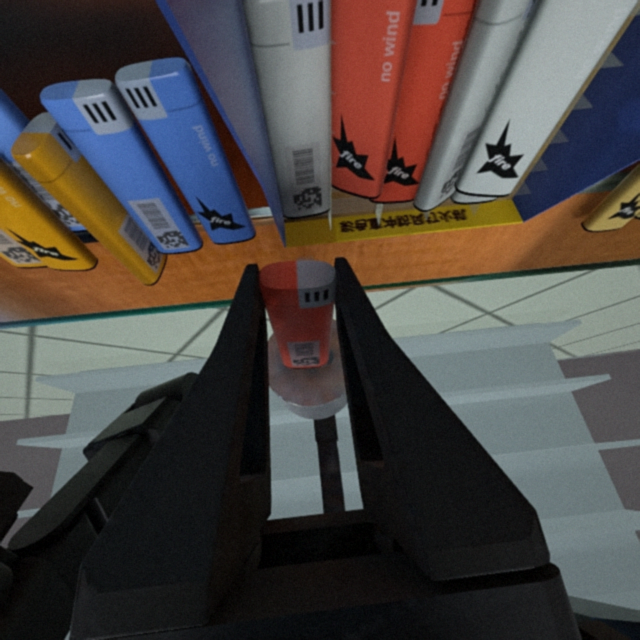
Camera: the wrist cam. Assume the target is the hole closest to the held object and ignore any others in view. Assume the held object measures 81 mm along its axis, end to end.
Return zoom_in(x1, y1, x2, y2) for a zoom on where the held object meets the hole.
zoom_in(230, 240, 380, 390)
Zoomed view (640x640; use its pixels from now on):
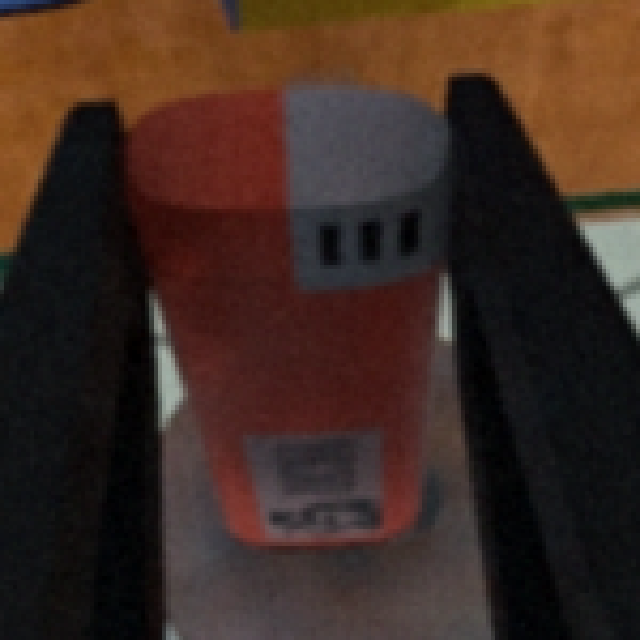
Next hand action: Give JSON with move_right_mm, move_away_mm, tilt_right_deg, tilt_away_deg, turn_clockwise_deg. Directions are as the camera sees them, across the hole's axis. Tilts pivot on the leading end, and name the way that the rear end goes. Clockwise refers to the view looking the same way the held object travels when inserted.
{"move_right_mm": 2.9, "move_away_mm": 2.0, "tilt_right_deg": -3, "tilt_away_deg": 0, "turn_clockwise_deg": 0}
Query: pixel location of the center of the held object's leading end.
(322, 507)
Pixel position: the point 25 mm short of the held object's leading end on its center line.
(315, 433)
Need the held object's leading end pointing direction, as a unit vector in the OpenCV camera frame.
[-0.01, 0.44, 0.90]
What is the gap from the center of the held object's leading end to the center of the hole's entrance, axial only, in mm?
6
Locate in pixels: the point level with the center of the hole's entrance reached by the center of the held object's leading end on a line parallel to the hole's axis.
(326, 520)
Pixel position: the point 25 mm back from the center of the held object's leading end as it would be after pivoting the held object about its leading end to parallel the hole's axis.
(302, 435)
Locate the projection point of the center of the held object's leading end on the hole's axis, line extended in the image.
(341, 486)
